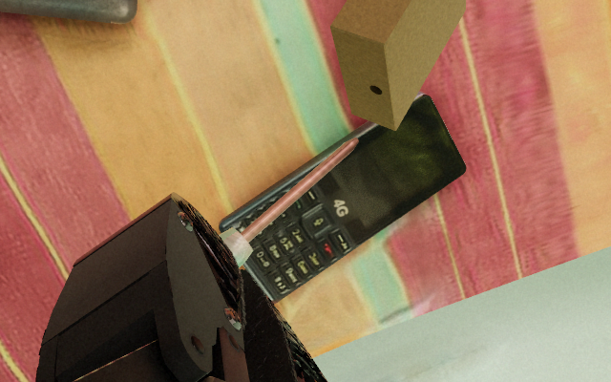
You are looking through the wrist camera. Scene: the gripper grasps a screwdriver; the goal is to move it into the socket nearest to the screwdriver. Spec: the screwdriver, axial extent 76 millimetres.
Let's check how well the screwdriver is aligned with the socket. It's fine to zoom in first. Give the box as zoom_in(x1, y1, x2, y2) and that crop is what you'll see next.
zoom_in(270, 30, 450, 210)
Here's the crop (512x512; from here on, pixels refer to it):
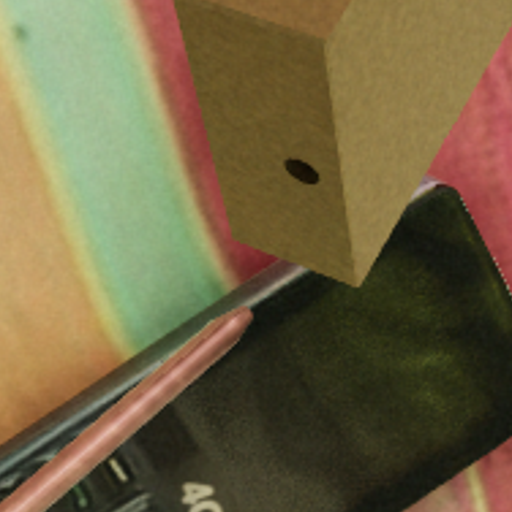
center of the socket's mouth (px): [301, 171]
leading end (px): [247, 311]
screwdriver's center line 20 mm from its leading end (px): [126, 416]
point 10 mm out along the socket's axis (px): [263, 235]
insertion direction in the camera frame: [0.50, -0.82, 0.28]
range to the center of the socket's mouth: 21.5 cm
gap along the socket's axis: 20.5 mm
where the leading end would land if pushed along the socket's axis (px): [327, 179]
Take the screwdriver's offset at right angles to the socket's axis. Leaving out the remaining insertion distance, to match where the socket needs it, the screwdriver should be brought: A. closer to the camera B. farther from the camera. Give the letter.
B
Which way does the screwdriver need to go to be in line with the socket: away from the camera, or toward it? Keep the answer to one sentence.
It needs to go away from the camera.
